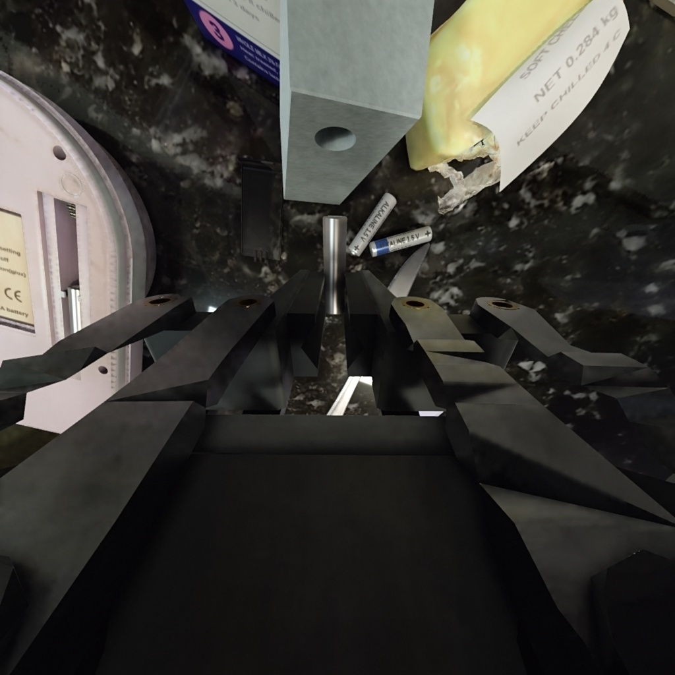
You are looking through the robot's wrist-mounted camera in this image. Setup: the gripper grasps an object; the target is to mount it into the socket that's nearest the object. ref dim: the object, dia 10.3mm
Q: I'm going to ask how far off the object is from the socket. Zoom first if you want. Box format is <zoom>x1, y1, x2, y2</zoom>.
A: <zoom>230, 90, 510, 370</zoom>
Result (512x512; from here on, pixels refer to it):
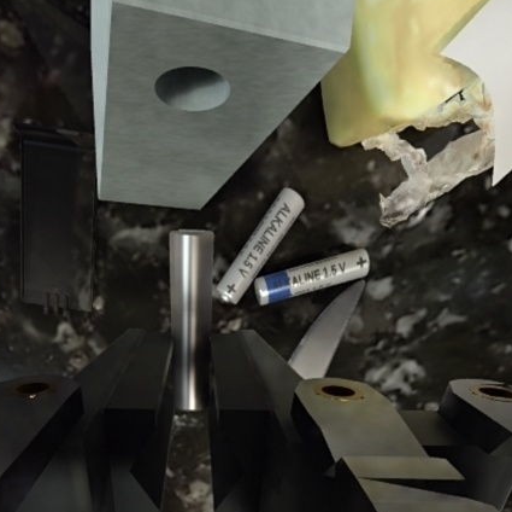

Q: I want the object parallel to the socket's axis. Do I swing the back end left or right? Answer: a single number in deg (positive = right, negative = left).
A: -1

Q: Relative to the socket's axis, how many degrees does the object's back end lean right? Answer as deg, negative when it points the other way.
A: +1

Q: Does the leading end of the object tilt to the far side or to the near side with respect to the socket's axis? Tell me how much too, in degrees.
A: 12° to the near side

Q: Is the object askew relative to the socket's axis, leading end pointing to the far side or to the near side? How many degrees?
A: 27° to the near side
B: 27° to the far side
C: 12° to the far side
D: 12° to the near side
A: D

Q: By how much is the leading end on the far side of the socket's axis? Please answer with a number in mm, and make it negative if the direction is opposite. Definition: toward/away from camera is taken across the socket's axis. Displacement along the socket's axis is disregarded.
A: +6.7

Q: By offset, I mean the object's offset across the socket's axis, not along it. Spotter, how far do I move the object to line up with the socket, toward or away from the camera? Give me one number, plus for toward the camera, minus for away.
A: +6.7 mm

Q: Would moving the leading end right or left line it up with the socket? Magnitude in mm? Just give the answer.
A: 0.3 mm left

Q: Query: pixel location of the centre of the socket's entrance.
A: (192, 90)

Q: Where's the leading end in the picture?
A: (191, 230)

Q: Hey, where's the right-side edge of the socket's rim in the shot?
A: (230, 92)

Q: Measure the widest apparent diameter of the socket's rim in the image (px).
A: 76

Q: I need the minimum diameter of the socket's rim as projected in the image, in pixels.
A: 44

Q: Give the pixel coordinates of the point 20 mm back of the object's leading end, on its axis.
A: (191, 320)

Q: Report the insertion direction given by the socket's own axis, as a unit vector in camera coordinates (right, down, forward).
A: [0.02, -0.95, -0.30]

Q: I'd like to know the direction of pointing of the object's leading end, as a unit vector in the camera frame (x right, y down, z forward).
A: [0.01, -0.86, -0.50]

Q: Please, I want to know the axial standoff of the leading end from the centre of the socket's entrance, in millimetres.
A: 22.9

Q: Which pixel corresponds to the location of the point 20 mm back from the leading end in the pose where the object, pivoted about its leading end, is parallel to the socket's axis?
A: (190, 321)

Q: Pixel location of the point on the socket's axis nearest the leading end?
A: (190, 222)

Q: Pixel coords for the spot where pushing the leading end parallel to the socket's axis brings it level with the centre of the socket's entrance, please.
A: (193, 108)
